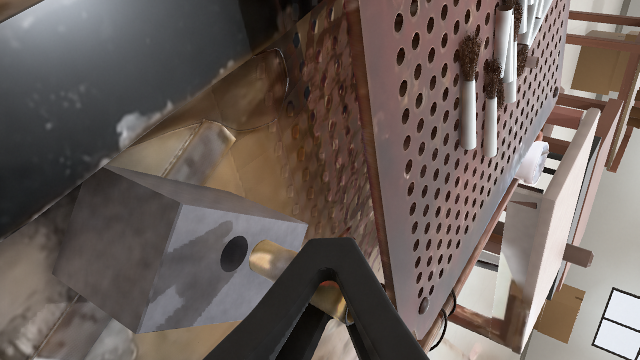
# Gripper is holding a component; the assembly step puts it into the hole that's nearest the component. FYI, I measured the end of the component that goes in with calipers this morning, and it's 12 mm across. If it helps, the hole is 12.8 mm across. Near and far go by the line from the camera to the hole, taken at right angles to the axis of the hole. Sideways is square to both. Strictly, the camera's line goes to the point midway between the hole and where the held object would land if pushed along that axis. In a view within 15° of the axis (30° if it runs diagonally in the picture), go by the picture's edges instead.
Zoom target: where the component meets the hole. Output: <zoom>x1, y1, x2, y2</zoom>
<zoom>130, 170, 320, 360</zoom>
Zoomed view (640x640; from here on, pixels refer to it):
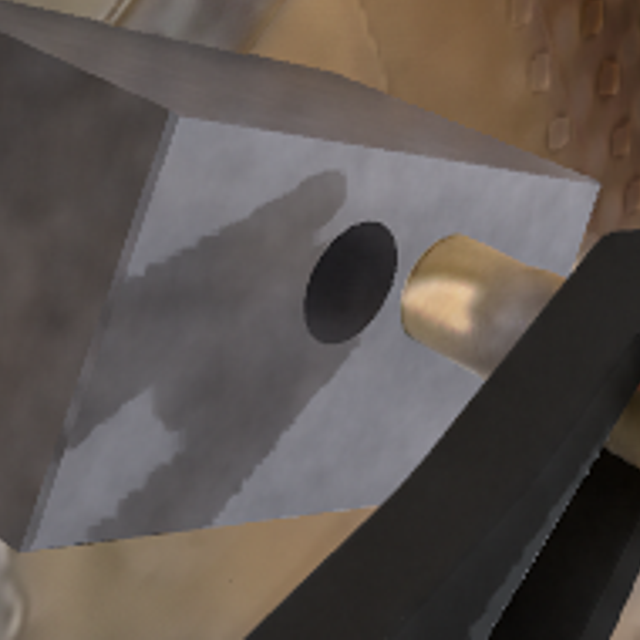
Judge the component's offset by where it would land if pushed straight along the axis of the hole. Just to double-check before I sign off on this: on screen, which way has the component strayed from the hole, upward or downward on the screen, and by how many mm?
Upward, 3 mm
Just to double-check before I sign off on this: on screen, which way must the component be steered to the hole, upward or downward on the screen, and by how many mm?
Downward, 3 mm
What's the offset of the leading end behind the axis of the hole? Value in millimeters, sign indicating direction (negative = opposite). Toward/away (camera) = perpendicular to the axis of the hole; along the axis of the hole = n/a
+2
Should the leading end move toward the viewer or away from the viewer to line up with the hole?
Toward
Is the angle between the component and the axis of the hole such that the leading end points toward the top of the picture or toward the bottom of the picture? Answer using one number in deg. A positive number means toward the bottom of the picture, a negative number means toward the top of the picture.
-1
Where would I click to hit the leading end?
(435, 285)
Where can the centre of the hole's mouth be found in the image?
(352, 283)
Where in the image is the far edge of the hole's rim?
(386, 299)
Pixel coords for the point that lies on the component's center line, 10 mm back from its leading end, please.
(515, 325)
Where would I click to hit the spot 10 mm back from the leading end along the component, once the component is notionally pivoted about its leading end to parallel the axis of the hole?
(515, 324)
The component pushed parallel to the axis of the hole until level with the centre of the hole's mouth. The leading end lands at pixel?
(376, 257)
